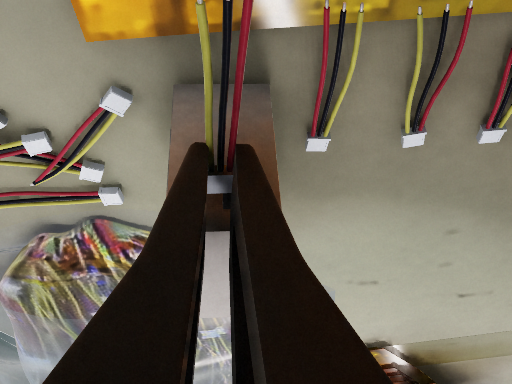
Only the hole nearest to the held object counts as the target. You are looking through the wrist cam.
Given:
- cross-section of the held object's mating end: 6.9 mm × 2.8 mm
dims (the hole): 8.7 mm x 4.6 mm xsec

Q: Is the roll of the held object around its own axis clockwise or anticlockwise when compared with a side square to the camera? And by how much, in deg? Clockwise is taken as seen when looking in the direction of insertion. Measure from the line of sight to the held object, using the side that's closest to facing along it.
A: Anticlockwise, 8°
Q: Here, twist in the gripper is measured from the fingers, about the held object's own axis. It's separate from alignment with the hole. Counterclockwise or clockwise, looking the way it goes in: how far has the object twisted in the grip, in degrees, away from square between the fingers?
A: counterclockwise, 5 degrees
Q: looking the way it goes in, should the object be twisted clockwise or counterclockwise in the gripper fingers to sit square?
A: clockwise
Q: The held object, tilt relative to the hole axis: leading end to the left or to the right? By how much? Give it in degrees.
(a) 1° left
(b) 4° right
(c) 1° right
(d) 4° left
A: d
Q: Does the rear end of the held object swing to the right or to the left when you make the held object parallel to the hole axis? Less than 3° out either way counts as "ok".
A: Left
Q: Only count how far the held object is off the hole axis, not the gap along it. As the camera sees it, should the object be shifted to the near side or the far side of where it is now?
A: the far side
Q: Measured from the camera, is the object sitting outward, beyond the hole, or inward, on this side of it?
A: Inward
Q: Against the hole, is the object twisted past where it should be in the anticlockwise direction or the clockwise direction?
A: anticlockwise
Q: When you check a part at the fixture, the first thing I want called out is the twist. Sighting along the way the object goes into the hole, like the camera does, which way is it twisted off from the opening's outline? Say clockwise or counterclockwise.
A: counterclockwise
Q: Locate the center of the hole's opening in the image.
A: x=242, y=200
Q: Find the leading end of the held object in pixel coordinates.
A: x=219, y=189
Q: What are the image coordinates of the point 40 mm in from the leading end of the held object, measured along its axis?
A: x=231, y=25
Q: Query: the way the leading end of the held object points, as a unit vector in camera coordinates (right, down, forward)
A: [-0.10, 0.60, 0.80]
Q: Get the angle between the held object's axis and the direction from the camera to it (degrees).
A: 37°
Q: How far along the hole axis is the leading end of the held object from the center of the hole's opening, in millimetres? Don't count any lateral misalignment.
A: 6 mm
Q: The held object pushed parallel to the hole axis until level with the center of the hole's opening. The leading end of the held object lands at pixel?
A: x=219, y=205
